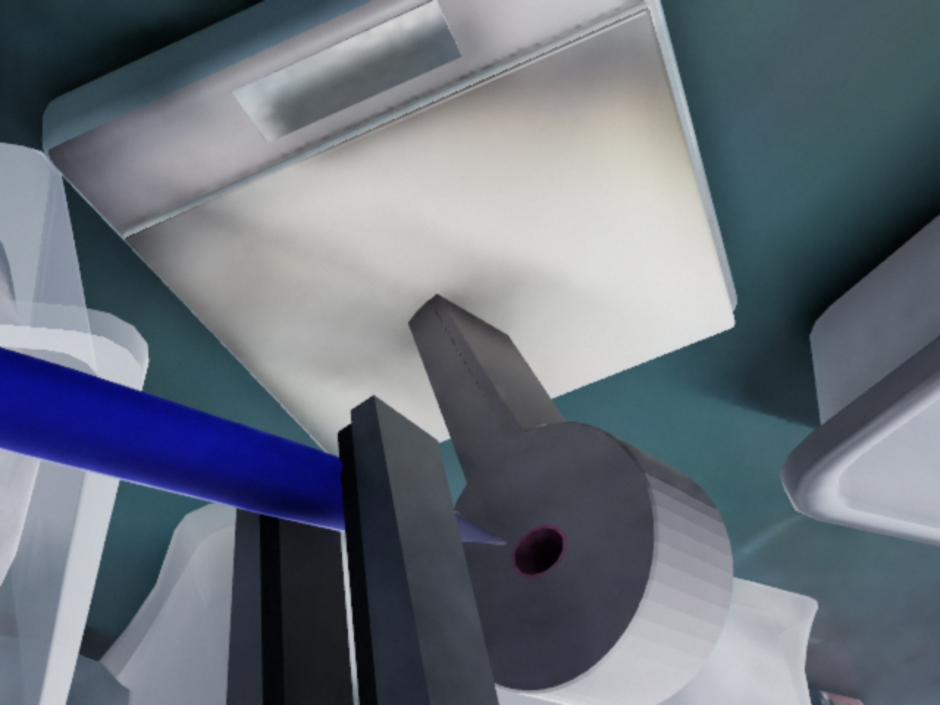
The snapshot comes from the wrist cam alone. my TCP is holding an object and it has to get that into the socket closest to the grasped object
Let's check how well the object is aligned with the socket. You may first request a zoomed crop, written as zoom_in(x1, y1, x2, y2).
zoom_in(390, 440, 610, 660)
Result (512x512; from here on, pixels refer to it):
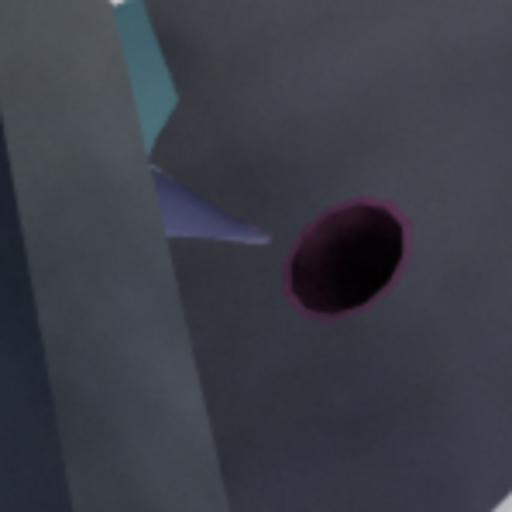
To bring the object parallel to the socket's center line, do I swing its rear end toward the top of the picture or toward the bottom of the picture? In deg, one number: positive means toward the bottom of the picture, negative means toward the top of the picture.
-3
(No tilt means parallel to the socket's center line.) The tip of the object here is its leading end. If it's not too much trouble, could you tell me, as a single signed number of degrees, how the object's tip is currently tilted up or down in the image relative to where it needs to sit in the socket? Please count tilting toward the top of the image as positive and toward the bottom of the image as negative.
+3°
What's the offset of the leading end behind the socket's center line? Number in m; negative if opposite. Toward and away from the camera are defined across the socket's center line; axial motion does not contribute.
-0.0031
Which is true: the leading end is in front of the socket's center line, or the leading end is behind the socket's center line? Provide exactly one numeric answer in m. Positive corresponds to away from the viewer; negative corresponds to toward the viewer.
-0.0031
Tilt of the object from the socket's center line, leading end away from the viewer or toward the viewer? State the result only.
away
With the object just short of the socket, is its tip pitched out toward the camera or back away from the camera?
Back away from the camera
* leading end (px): (267, 239)
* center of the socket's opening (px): (346, 258)
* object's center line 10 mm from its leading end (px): (189, 217)
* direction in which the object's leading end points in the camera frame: [0.54, 0.28, 0.79]
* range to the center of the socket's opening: 19.4 cm
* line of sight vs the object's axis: 32°
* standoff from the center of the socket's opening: 0.0122 m
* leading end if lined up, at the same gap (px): (240, 218)
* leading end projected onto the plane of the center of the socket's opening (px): (372, 280)
